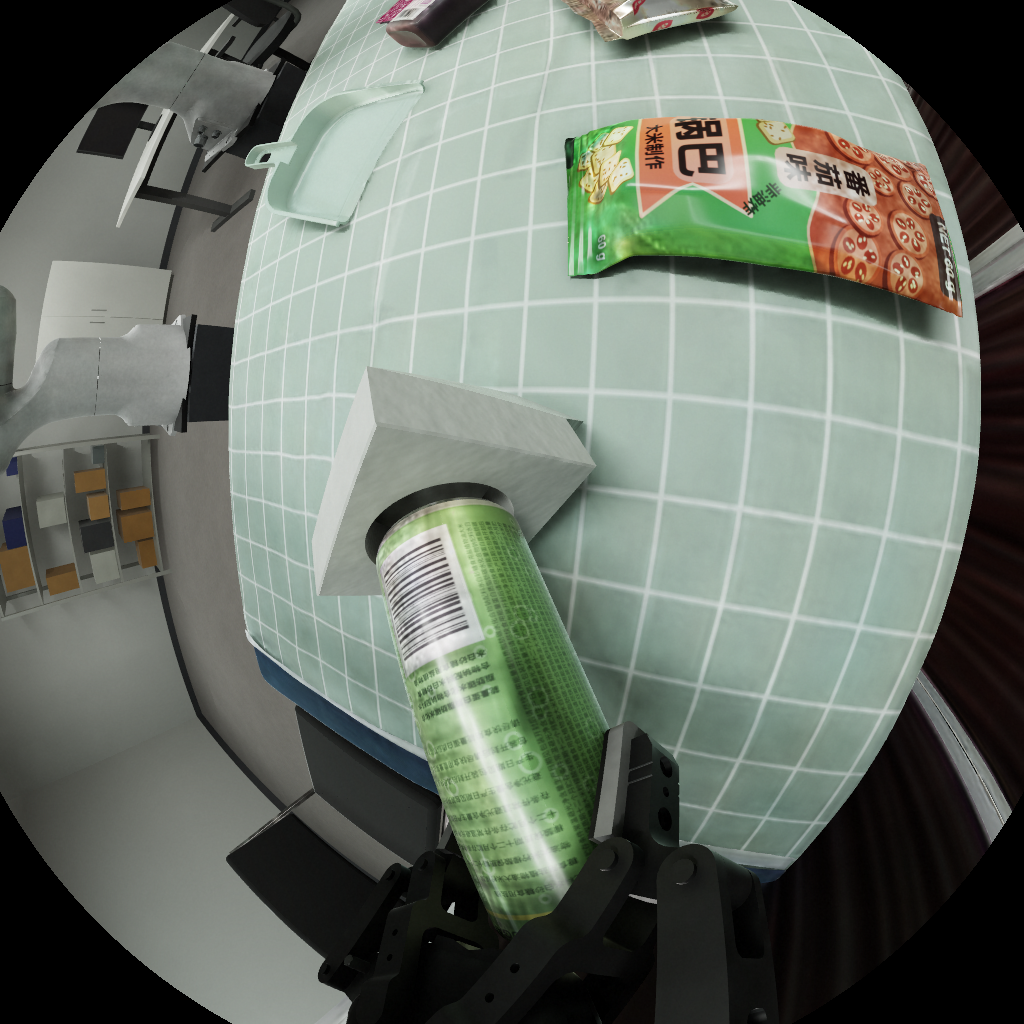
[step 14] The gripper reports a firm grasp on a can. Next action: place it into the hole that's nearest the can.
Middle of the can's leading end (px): [445, 539]
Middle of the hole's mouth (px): [441, 535]
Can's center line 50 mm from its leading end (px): [486, 660]
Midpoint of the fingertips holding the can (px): [557, 770]
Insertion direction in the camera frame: [-0.34, -0.77, 0.54]
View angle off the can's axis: 58 degrees
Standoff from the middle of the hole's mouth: 1 mm
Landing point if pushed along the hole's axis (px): [444, 538]
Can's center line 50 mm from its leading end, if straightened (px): [485, 660]

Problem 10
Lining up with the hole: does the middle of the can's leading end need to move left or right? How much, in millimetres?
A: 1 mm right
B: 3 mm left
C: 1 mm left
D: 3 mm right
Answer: C

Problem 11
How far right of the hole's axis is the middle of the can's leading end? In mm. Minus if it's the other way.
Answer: 1

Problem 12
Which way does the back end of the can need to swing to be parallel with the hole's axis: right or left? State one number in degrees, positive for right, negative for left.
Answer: 0

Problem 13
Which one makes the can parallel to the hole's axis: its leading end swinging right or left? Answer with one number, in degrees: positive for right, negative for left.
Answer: 0

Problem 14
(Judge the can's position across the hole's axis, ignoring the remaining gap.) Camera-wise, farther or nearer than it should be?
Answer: Farther

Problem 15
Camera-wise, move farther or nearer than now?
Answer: Nearer
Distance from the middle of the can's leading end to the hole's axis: 3 mm
